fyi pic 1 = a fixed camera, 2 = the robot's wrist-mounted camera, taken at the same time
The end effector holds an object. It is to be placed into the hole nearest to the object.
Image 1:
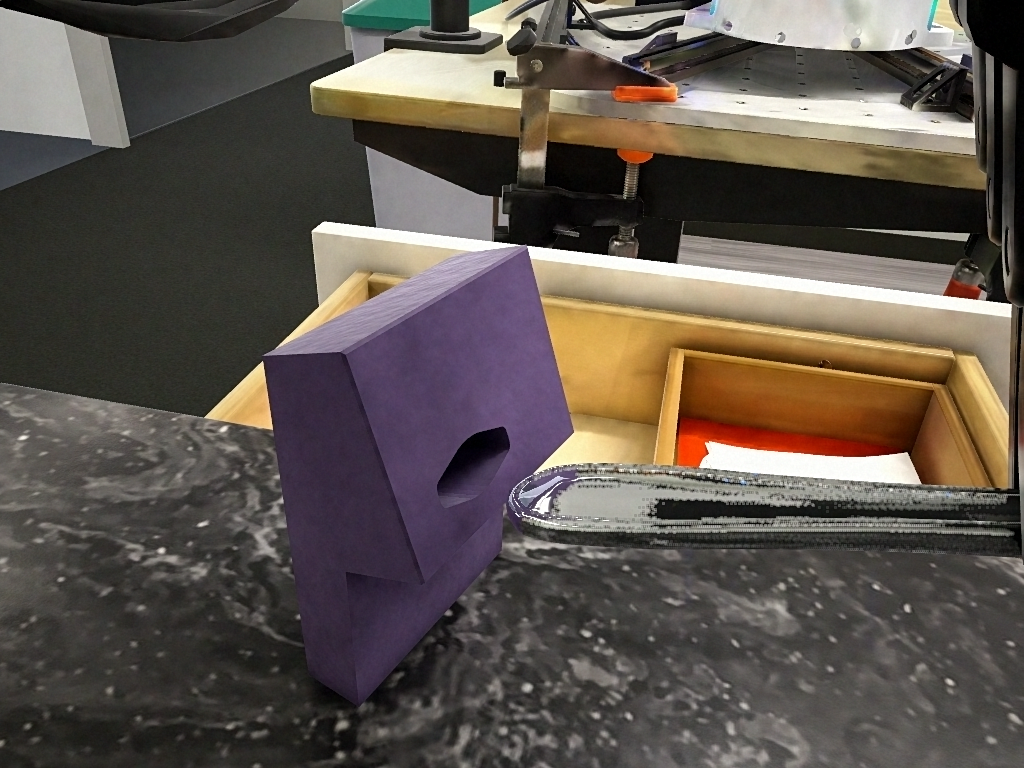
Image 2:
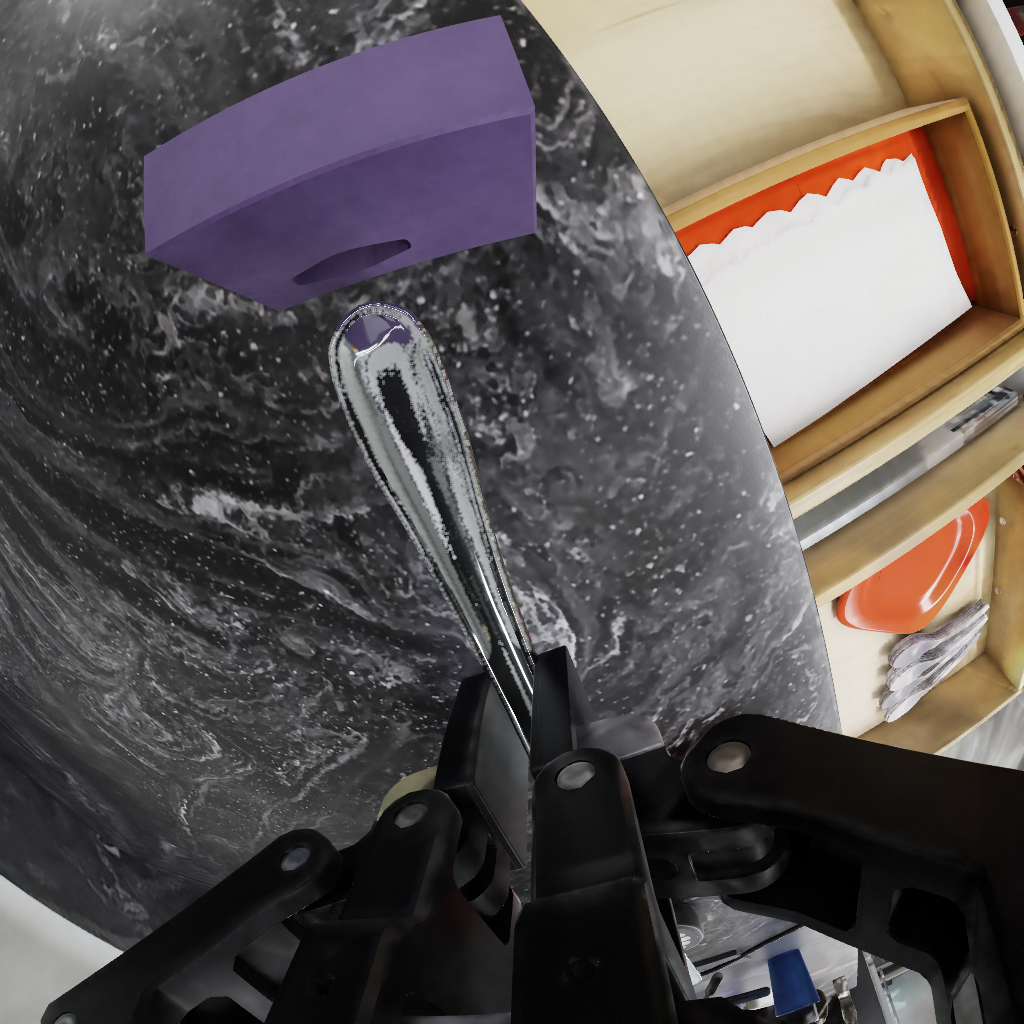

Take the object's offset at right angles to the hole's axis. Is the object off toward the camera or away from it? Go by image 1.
away

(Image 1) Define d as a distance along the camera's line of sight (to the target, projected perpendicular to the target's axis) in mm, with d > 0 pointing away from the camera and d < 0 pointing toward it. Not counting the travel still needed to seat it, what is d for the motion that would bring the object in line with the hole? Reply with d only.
-2

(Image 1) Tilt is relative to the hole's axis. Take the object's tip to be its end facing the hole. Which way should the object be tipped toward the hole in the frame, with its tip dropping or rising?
rising

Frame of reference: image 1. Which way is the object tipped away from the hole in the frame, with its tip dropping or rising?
dropping

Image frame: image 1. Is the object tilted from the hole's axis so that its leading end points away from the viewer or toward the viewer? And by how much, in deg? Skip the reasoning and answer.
toward, 8.3°

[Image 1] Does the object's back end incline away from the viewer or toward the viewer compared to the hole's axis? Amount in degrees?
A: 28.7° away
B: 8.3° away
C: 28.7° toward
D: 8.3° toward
B

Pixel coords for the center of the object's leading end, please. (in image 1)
[510, 498]

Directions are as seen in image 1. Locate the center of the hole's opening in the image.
[475, 465]

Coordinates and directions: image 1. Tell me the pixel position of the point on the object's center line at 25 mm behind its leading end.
[649, 502]

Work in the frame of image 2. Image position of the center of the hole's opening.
[350, 262]

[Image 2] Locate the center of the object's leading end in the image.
[360, 306]

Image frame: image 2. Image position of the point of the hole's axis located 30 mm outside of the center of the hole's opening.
[385, 423]

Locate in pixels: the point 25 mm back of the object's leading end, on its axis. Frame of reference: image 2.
[409, 429]

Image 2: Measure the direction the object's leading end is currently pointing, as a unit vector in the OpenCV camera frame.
[-0.38, -0.91, -0.16]

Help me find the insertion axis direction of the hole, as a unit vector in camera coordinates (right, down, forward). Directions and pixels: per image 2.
[-0.24, -0.96, -0.13]

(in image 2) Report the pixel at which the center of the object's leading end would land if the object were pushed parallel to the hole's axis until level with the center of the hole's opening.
[353, 273]

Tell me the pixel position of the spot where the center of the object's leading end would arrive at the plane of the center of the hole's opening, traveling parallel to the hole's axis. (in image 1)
[479, 495]
